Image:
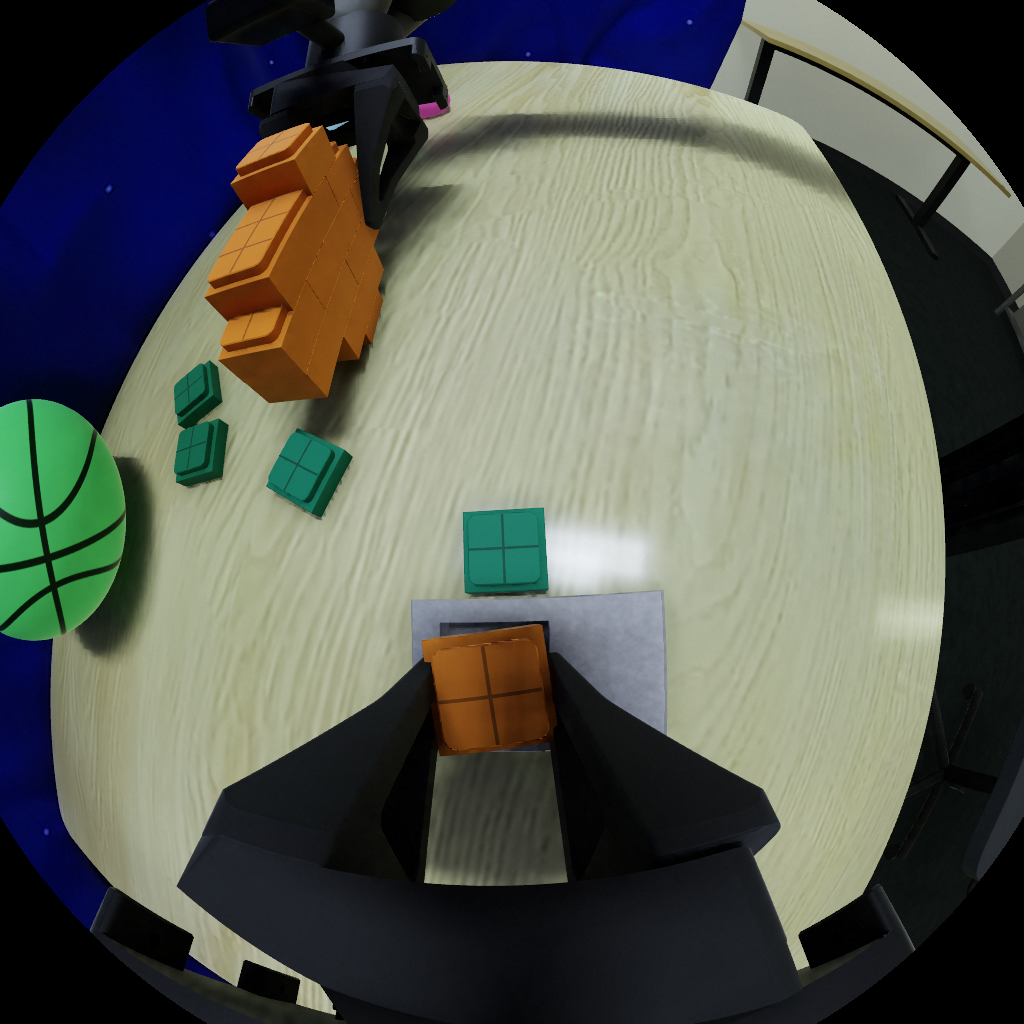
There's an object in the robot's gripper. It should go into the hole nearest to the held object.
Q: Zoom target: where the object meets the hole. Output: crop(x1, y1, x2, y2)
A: crop(390, 530, 630, 770)
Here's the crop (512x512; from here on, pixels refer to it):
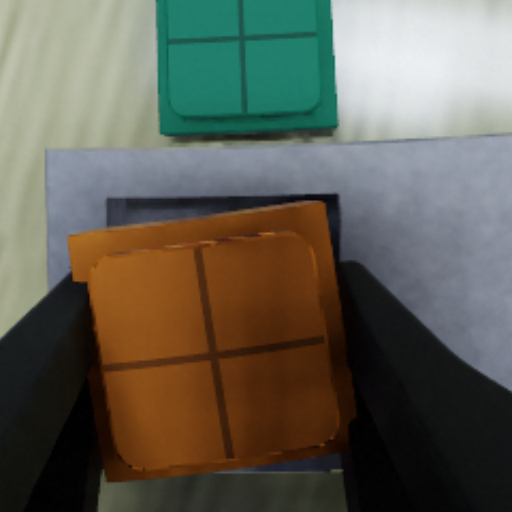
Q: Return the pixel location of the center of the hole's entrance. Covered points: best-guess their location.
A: [224, 313]
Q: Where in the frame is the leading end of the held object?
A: [216, 325]
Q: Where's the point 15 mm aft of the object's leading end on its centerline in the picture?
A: [214, 342]
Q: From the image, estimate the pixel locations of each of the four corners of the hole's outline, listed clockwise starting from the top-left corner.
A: [105, 197], [339, 193], [345, 422], [113, 422]
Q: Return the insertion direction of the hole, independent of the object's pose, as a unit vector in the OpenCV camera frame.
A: [0.07, 0.23, 0.97]
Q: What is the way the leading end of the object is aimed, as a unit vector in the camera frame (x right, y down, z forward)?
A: [-0.04, 0.26, 0.96]
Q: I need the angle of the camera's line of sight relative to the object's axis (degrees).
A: 9
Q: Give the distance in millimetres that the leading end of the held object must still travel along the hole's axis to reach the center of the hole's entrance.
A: Unclear when looking along the axis: about 0 to 11 mm. A look from the side would help.
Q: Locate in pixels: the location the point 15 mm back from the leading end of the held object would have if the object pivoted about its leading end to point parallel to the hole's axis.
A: [202, 345]
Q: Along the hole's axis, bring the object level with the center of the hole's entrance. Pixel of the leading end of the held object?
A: [221, 316]
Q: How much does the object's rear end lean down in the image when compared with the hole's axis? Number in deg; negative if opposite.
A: -2
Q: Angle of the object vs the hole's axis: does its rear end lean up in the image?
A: Yes
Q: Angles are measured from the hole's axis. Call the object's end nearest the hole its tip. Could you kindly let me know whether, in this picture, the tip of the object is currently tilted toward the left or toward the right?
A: The tip is tilted toward the left.
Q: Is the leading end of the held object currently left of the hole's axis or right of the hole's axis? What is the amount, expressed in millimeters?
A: 0.4 mm left
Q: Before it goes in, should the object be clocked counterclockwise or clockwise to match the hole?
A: clockwise
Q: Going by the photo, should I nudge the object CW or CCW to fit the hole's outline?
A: Nudge it 7° CW.
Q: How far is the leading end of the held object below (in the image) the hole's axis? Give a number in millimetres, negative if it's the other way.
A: 0.5
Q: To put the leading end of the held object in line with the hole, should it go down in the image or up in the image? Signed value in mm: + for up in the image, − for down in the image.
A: 0.5
